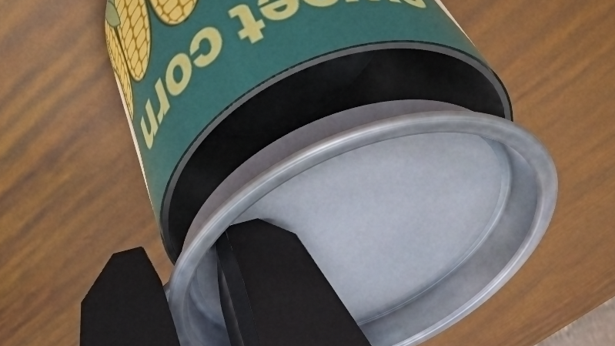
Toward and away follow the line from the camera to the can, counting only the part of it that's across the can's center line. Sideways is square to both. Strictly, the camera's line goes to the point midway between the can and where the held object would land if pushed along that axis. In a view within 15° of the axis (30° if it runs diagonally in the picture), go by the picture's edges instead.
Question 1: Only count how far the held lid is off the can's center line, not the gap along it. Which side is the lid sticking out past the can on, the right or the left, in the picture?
left
